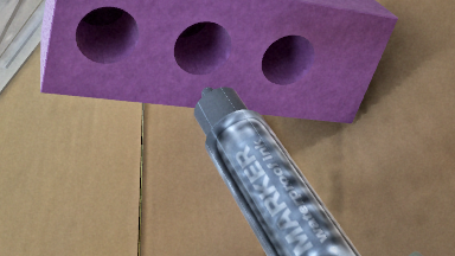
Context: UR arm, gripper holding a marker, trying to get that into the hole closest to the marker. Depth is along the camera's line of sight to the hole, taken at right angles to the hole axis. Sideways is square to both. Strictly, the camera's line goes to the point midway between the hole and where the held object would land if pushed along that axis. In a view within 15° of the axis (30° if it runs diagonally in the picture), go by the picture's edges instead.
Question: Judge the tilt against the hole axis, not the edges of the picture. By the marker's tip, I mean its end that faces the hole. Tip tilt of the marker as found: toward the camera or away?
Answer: As found, the tip is tilted 17° toward the camera.

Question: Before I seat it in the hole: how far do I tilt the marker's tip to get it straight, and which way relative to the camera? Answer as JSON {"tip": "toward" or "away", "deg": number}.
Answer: {"tip": "away", "deg": 17}

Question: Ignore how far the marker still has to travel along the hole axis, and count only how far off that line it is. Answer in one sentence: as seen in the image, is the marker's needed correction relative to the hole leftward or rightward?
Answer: Its needed correction is rightward.

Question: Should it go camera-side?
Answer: No.

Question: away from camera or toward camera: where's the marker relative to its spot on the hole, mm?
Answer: toward camera, 3 mm

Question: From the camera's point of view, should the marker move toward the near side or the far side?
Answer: Toward the far side.

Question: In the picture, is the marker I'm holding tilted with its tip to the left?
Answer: Yes
